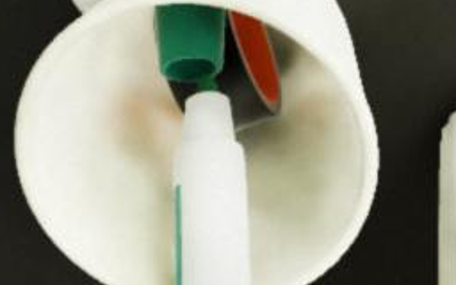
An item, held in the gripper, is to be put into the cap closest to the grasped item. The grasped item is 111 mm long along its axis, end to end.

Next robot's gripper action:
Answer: Tilt the item's tail end 6° away from the viewer, pivoting on its leading end. Move the item 4 mm to the left and 3 mm away from the viewer. Then slide it straight in.
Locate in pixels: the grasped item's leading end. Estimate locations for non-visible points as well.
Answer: (206, 77)
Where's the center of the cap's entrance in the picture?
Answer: (190, 69)
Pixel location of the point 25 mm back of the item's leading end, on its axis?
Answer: (209, 166)
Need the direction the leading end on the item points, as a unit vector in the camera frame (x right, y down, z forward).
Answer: [0.02, -0.96, 0.27]
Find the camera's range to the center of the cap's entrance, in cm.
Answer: 20.3 cm
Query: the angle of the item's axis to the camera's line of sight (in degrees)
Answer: 60
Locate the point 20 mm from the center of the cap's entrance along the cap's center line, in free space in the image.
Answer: (190, 142)
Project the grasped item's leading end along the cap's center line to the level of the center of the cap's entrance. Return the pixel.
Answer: (206, 64)
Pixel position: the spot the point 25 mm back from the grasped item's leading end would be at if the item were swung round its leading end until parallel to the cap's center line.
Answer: (206, 170)
